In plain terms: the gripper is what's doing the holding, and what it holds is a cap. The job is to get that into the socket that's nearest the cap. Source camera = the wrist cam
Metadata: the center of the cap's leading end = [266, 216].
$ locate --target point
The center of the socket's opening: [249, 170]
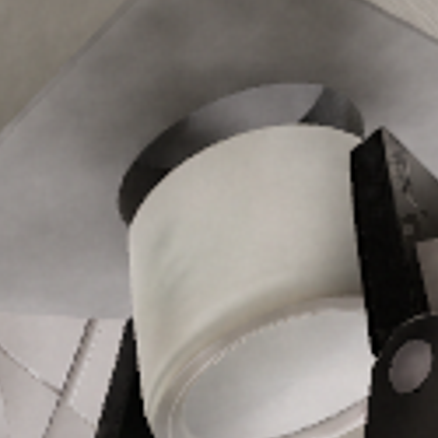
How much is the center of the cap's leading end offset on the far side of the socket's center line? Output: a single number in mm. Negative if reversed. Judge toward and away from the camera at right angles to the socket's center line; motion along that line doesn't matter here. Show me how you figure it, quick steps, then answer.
Leading end at [266, 216], socket at [249, 170]
Gap along the axis ≈ 10.3 mm
Pushed straight in, it lands at [248, 164]
Its miss has a component of 6.0 px closer to the camera
Scale that way ≈ 2.99 px/mm
Offset = 6.0 / 2.99 = 2.0 mm
So: -2.0

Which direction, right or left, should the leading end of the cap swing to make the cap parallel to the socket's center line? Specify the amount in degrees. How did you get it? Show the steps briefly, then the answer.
Leading end at [266, 216]
20 mm back along its center line: [296, 335]
If it were straight, that would be at [308, 337]
The difference has a component of 10.5 px left
At about 6.98 px/mm, that's 10.5 / 6.98 = 1.5 mm
Its back end leans asin(1.5 / 20) = 4° that way, so its leading end points right
So: left, 4 degrees

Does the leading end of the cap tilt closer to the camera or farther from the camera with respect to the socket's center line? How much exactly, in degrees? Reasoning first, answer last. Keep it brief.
If it were straight, the cap would be seen about 63° from end-on
It's seen about 57° from end-on
Its back end leans 63 - 57 = 6° closer to the camera, so its leading end points farther from the camera
So: farther, 6 degrees
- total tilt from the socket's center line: 8 degrees
